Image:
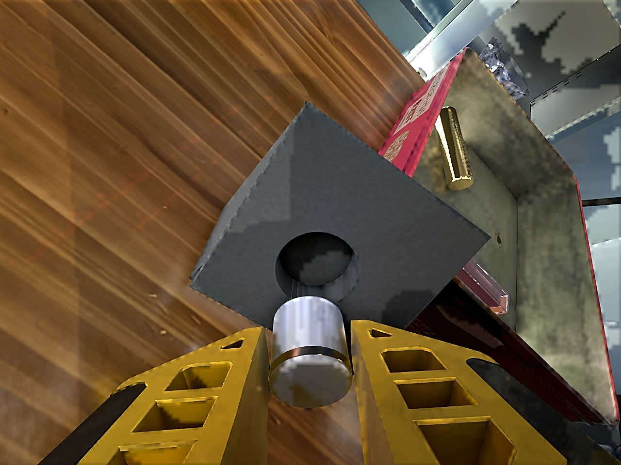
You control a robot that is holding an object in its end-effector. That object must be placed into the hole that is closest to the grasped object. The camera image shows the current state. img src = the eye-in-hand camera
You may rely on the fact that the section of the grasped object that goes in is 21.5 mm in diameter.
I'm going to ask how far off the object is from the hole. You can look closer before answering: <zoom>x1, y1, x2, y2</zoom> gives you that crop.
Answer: <zoom>200, 170, 450, 420</zoom>
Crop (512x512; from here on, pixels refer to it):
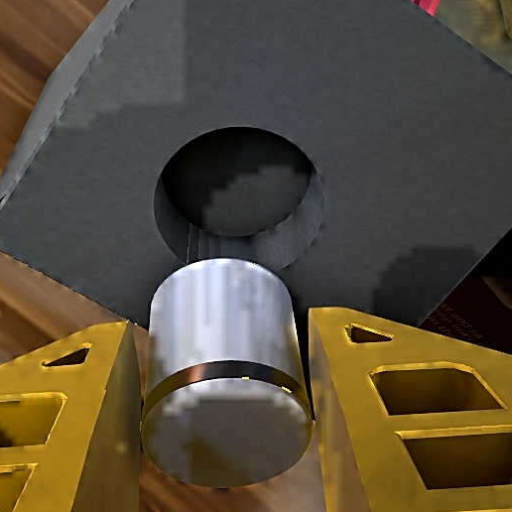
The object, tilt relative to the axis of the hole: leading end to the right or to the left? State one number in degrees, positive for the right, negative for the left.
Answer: -1.1
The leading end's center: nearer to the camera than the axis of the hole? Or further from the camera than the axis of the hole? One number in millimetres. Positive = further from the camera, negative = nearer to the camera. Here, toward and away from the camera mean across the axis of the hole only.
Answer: 15.8
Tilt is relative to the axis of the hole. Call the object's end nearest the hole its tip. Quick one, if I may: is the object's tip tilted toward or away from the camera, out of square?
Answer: Toward
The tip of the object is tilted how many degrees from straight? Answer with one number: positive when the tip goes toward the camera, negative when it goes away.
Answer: +11.8°
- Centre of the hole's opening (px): [239, 206]
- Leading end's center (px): [221, 307]
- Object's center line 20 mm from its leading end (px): [226, 427]
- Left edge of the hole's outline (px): [153, 210]
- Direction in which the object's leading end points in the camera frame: [-0.04, -0.53, 0.84]
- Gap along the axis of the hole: 2.7 mm
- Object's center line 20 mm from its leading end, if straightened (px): [222, 404]
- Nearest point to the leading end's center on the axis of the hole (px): [239, 215]
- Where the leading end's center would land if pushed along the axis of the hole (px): [221, 297]
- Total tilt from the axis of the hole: 11.9°
